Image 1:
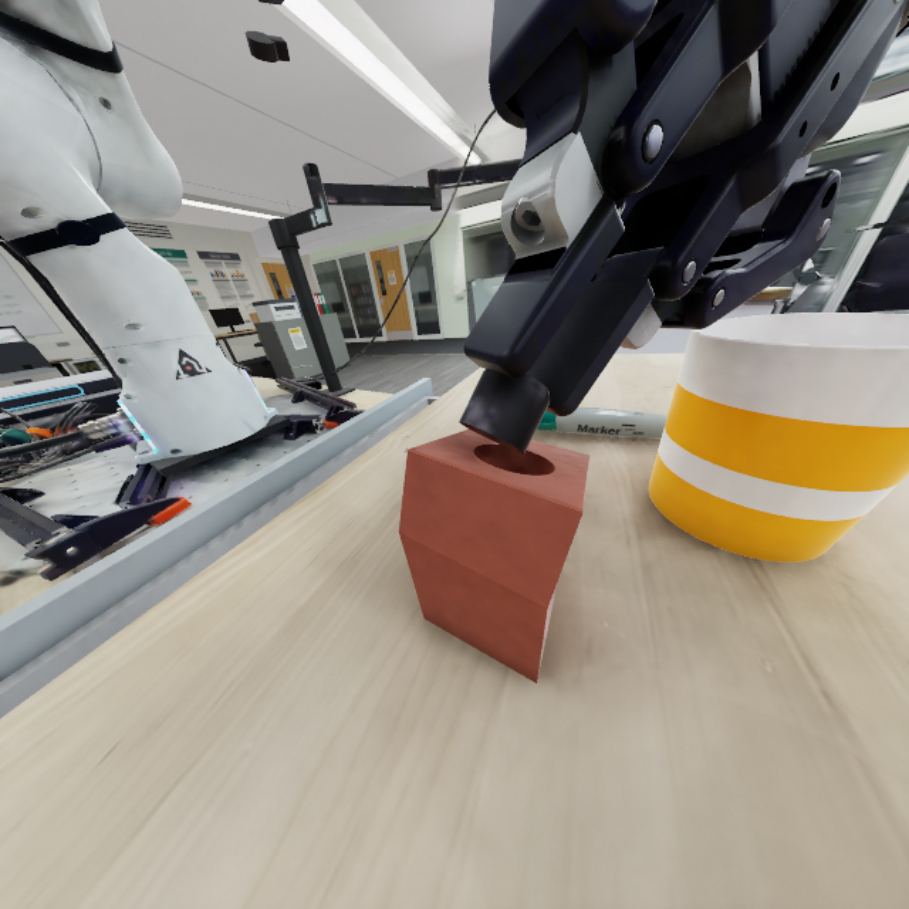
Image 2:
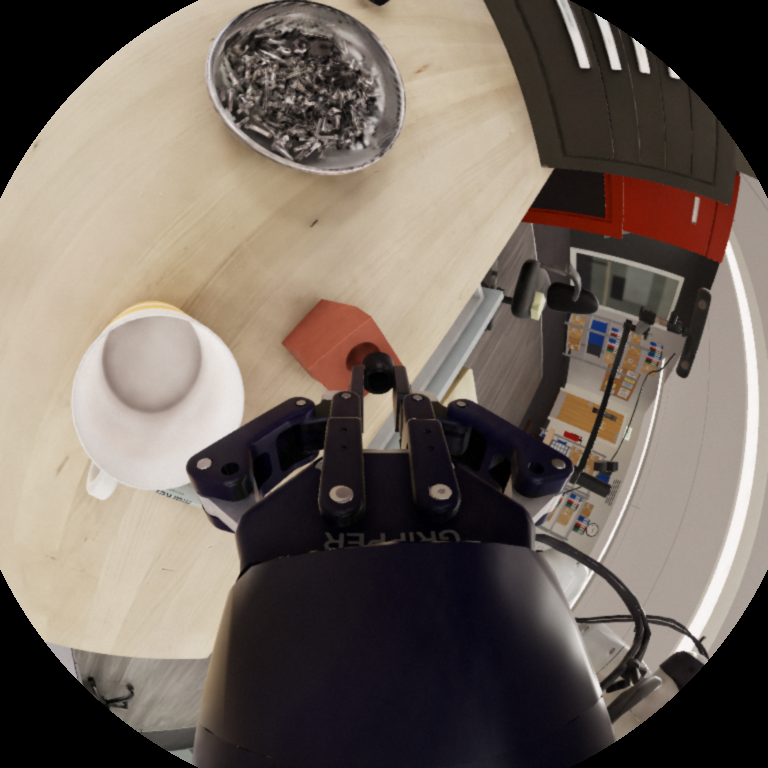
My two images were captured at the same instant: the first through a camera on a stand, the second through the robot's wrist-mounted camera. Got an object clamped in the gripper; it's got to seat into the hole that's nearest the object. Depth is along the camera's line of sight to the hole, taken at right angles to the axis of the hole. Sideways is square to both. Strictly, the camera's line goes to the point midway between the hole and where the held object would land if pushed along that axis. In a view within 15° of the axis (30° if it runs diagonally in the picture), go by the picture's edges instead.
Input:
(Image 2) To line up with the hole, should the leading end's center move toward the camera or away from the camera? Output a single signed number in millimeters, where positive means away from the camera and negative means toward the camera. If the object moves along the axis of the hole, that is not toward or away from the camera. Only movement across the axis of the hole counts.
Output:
-7.0

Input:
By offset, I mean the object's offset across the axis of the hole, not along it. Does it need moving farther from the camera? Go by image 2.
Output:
No.

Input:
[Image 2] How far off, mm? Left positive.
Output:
-3.2 mm

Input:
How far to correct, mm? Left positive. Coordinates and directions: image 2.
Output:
3.2 mm
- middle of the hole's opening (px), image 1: (513, 457)
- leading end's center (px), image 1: (491, 437)
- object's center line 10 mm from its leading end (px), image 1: (507, 405)
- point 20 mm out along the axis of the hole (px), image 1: (531, 387)
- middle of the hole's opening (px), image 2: (363, 359)
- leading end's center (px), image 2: (377, 366)
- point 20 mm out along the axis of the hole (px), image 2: (377, 374)
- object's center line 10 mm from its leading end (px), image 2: (378, 374)
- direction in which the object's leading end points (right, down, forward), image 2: [-0.06, -0.57, 0.82]
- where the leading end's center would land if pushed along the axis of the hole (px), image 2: (374, 362)
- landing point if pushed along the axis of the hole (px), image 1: (487, 454)

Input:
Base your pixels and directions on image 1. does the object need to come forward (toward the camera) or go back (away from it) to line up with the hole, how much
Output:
back, 2.2 mm

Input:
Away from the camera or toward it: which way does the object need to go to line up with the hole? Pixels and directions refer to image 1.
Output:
away

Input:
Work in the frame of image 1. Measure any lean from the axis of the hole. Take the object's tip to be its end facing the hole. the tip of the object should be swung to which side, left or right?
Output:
right

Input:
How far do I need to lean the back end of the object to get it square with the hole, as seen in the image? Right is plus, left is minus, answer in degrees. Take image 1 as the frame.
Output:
-13.3°
